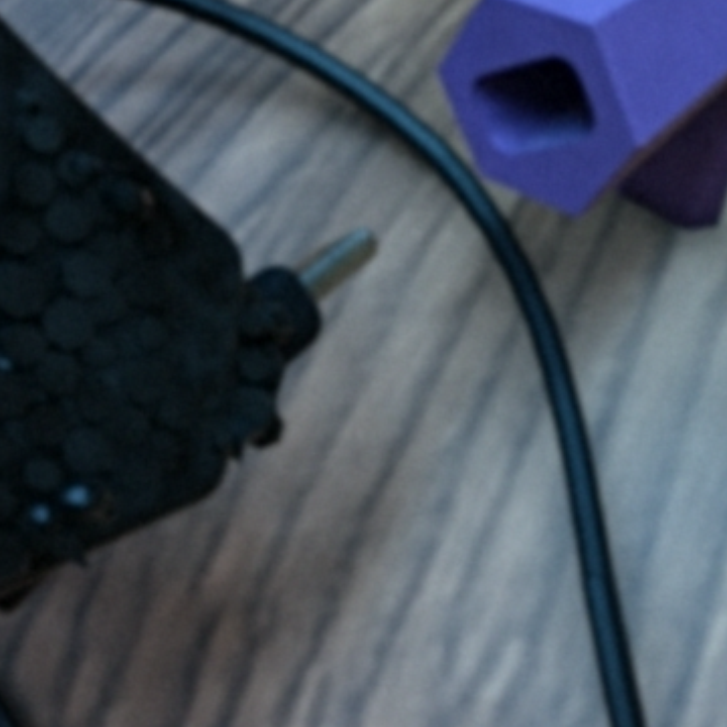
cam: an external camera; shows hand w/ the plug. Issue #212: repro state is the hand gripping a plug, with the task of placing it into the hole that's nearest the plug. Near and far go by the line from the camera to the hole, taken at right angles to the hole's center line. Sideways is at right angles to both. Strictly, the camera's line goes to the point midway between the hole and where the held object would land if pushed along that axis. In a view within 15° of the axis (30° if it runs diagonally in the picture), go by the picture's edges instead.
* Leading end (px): (353, 246)
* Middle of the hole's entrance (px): (531, 106)
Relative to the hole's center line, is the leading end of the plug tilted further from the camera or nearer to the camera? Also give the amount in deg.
Nearer, 4 degrees
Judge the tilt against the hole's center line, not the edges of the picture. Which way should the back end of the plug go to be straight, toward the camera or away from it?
Toward the camera, by 4°.
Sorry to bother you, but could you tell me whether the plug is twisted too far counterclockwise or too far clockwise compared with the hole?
Counterclockwise
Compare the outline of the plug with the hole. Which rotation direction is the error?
Counterclockwise
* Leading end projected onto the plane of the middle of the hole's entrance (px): (533, 111)
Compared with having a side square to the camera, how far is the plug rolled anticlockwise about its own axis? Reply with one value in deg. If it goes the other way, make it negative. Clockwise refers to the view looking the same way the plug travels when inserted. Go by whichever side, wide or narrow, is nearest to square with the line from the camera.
-6
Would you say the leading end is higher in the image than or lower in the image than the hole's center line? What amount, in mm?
Lower, 0.5 mm
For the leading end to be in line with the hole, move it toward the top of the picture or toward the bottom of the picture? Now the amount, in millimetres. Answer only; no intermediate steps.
Up, 0.5 mm
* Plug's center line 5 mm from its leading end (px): (306, 284)
